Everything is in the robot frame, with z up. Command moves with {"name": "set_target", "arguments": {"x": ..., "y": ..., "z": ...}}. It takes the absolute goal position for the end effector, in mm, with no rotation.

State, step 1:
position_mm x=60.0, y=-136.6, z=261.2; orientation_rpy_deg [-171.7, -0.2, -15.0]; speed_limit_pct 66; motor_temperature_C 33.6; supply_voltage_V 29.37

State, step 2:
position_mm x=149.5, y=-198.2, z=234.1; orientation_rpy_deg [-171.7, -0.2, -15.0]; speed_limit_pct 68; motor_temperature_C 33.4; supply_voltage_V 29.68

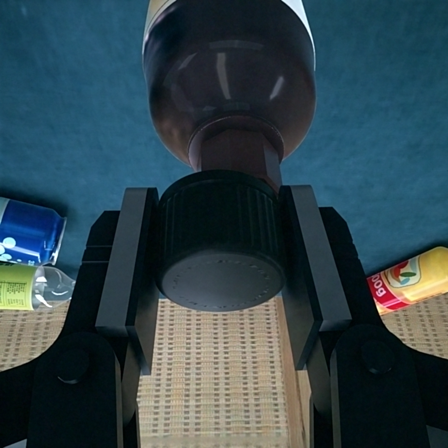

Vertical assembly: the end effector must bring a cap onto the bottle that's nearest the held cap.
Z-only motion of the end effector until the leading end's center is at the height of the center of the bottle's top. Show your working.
Now at x=149.5, y=-198.2, z=234.1
Move by x=0.0, y=0.0, z=-12.0
x: 149.5 + 0.0 = 149.5
y: -198.2 + 0.0 = -198.2
z: 234.1 - 12.0 = 222.1
Answer: {"name": "set_target", "arguments": {"x": 149.5, "y": -198.2, "z": 222.1}}
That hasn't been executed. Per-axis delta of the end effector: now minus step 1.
x=89.5, y=-61.6, z=-27.1
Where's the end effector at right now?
x=149.5, y=-198.2, z=234.1
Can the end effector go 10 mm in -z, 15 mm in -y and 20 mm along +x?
{"name": "set_target", "arguments": {"x": 169.5, "y": -213.2, "z": 224.1}}
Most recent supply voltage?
29.68 V
